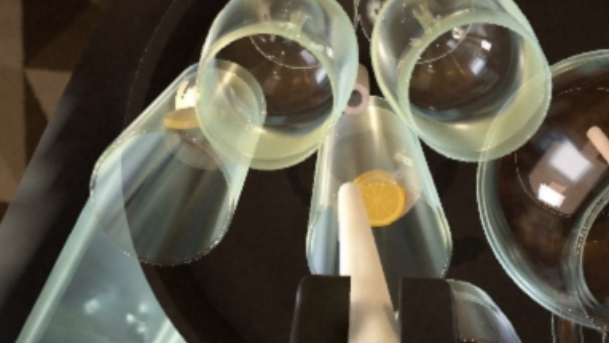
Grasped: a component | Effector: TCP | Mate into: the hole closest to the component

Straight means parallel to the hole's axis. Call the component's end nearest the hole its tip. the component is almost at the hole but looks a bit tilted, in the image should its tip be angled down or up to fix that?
its tip should be angled up.
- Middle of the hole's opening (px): (353, 98)
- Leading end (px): (349, 193)
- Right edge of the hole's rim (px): (362, 98)
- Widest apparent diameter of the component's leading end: 23 px
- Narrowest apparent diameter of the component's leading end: 22 px
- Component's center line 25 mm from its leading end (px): (350, 201)
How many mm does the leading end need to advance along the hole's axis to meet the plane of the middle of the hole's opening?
Can't tell exactly when looking along the axis: roughly 111 to 156 mm. A side view would help.
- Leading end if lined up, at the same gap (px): (351, 194)
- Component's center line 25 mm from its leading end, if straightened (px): (349, 219)
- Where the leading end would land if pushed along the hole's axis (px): (352, 97)
